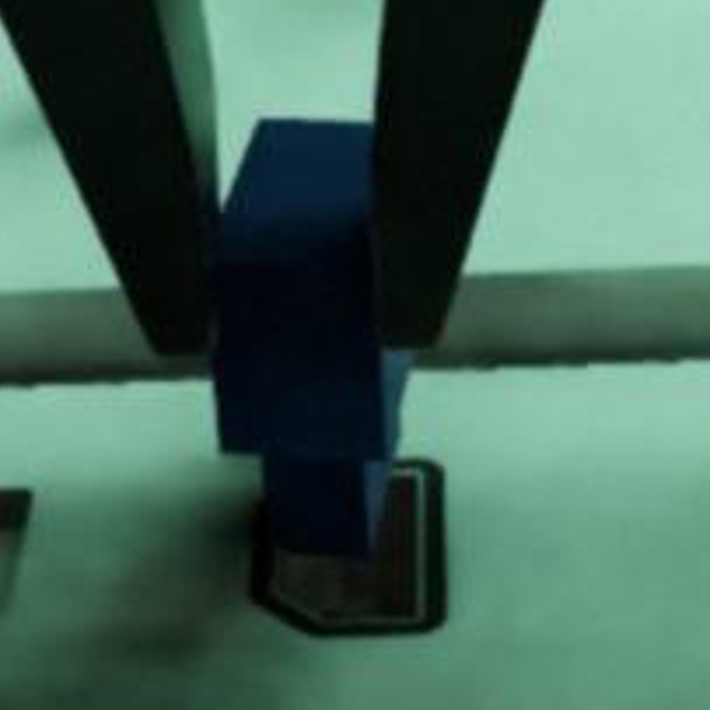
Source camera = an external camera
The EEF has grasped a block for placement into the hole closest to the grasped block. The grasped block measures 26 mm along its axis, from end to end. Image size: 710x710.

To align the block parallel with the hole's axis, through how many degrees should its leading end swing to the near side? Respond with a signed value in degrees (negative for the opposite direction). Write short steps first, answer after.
If it were straight, the block would be seen about 57° from end-on
It's seen about 55° from end-on
Its top leans 57 - 55 = 2° to the near side, so its leading end points to the far side
Answer: 2
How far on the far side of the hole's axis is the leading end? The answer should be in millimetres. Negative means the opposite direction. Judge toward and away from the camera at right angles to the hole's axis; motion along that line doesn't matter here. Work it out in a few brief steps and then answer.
Leading end at (334, 490), hole at (349, 544)
Gap along the axis ≈ 0.8 mm
Pushed straight in, it lands at (334, 499)
Its miss has a component of 46.0 px to the far side
Scale that way ≈ 7.48 px/mm
Offset = 46.0 / 7.48 = 6.1 mm
Answer: 6.1
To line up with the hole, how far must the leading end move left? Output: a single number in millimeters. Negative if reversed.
-0.8
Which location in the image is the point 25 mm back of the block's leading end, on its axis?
(315, 202)
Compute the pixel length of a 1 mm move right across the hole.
13.5
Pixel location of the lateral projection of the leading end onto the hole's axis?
(348, 535)
